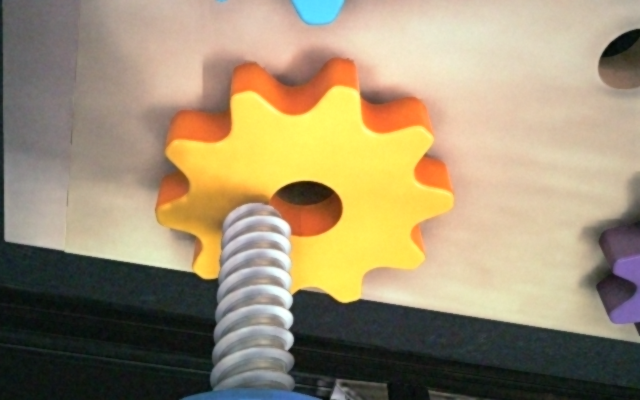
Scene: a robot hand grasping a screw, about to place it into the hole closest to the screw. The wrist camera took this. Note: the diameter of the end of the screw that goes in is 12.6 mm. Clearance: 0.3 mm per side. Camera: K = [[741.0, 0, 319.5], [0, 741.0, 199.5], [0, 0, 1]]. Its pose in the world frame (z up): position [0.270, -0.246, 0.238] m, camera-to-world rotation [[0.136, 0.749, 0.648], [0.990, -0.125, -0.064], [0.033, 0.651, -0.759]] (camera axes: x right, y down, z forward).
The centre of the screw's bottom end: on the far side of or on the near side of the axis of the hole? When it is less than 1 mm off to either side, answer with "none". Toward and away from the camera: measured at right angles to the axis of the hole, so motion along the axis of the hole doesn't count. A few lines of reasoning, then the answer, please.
Leading end at (253, 224), hole at (305, 210)
Gap along the axis ≈ 1.8 mm
Pushed straight in, it lands at (253, 218)
Its miss has a component of 8.5 px to the far side
Scale that way ≈ 4.13 px/mm
Offset = 8.5 / 4.13 = 2.1 mm
Answer: Far side
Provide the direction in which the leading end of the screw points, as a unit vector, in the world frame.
[0.00, -0.01, -1.00]
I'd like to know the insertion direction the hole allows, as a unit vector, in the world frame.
[0.00, 0.00, -1.00]
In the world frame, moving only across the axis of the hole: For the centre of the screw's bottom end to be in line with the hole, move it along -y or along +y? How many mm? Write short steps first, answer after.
Move right ≈ 9.3 mm, along [0.18, 0.98, 0.00]
Move to the far side ≈ -2.1 mm, along [0.98, -0.18, 0.00]
y: 9.3 × 0.98 + -2.1 × -0.18 = 9.5 mm
Answer: 9.5 mm +y
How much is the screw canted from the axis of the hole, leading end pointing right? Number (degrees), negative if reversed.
-1
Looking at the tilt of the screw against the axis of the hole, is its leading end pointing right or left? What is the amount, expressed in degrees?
1° left
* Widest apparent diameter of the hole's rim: 74 px
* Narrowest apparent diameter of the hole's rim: 56 px
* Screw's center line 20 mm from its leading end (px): (250, 310)
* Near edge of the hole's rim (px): (306, 181)
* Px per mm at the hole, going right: 5.5
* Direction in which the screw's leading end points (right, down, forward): [-0.05, -0.65, 0.76]
